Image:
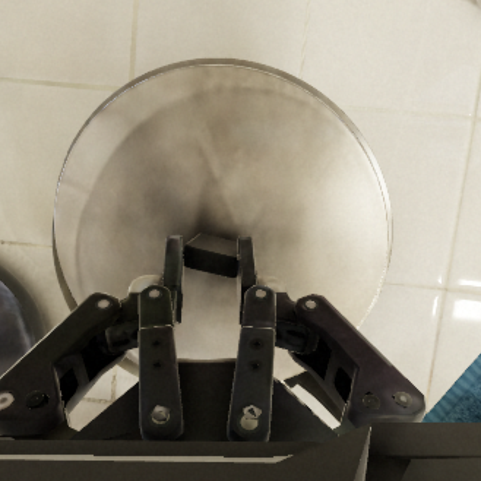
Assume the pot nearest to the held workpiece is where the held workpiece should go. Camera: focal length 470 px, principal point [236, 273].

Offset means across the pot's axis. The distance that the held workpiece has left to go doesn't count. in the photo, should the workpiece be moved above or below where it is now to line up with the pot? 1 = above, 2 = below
2
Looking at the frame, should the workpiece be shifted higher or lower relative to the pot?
Lower
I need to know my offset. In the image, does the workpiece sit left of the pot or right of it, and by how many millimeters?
Right of it, 14 mm
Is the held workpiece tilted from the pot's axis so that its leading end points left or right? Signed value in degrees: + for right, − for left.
-0.4
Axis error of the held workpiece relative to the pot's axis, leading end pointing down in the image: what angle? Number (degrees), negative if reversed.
-9.9
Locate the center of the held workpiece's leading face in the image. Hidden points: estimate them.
[220, 241]
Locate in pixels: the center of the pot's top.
[198, 247]
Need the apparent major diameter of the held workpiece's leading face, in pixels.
342 px
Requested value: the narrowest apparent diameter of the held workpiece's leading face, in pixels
323 px
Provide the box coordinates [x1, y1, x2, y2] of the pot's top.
[51, 86, 353, 394]
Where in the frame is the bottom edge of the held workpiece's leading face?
[223, 388]
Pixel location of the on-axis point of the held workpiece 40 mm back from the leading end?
[210, 264]
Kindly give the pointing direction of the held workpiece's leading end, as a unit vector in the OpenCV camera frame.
[0.07, -0.32, 0.95]
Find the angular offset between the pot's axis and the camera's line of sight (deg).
10.8 degrees
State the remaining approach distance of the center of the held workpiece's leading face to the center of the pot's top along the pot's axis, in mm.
Can't tell exactly from nearly end-on: probably 1 to 29 mm. A look from the side would settle it.
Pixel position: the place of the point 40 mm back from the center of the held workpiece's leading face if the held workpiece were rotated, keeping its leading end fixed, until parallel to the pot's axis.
[209, 248]
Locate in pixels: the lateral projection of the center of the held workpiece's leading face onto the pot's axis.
[193, 250]
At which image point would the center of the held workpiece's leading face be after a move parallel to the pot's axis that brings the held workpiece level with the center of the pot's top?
[223, 238]
